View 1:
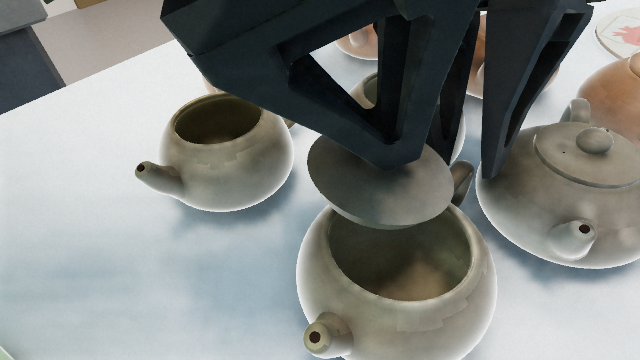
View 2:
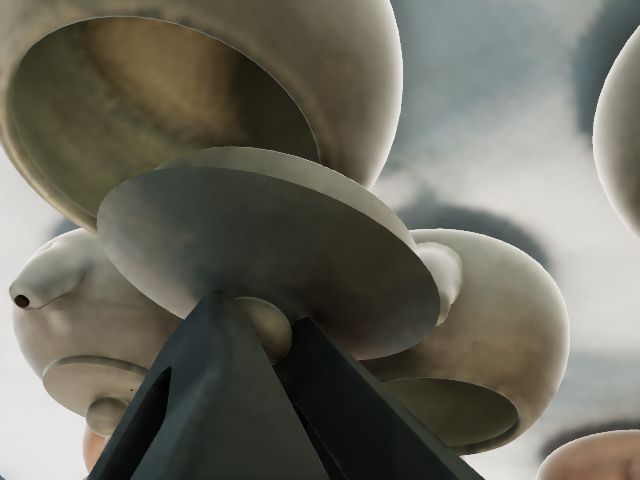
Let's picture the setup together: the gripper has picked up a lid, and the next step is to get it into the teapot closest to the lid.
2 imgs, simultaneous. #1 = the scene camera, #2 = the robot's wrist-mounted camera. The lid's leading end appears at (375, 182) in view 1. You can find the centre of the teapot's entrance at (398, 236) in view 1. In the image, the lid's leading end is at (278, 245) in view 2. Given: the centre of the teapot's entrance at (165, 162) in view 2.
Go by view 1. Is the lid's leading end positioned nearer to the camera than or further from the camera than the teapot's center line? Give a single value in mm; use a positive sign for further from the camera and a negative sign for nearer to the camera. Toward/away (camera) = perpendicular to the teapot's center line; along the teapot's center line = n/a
21
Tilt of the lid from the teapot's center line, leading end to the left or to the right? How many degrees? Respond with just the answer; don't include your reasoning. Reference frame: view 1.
9° left
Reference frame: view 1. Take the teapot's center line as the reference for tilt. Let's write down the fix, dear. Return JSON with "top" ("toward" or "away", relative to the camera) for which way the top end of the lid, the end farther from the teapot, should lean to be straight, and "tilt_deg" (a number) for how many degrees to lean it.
{"top": "toward", "tilt_deg": 3}
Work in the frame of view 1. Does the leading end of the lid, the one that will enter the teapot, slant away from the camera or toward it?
toward
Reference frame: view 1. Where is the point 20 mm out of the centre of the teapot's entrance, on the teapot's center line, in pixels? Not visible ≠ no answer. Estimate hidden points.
(403, 201)
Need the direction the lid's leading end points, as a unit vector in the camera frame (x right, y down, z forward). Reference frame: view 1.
[-0.12, 0.72, 0.69]
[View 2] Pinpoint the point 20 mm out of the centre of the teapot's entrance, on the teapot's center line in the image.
(125, 248)
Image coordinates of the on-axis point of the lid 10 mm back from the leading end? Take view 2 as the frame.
(262, 293)
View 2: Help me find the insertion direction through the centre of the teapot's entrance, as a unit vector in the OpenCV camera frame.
[0.12, -0.74, 0.66]
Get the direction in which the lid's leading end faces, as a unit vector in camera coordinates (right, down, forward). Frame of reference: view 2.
[0.22, -0.81, 0.55]
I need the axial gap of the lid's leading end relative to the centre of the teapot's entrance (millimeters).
7
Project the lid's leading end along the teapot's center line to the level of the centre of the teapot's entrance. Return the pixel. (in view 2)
(284, 217)
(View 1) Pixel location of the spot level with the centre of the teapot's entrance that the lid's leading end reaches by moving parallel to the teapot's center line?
(374, 193)
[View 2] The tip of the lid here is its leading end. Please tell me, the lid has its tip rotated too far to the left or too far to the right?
Too far to the right.
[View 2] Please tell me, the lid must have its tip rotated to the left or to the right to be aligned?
To the left.
